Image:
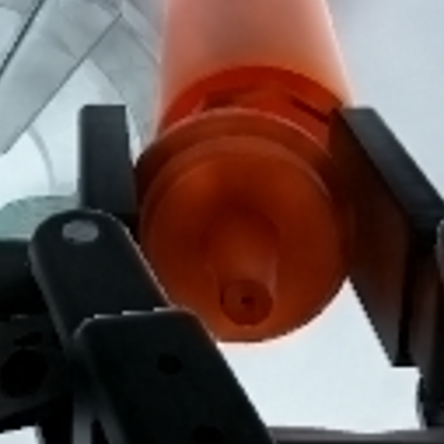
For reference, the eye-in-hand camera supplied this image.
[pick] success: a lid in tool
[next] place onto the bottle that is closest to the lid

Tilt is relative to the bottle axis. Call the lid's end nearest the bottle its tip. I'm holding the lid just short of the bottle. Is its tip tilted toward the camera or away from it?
Away from the camera.
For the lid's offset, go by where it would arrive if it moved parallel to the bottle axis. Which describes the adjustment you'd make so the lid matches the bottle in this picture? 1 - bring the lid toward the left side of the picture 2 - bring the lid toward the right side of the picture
2
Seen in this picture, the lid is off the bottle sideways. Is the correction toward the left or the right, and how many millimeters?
Toward the right, 5.3 mm
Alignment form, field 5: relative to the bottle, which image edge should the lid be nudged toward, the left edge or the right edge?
Right edge
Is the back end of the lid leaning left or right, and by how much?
Right, 3°
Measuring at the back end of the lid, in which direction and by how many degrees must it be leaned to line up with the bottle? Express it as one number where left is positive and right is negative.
+3°
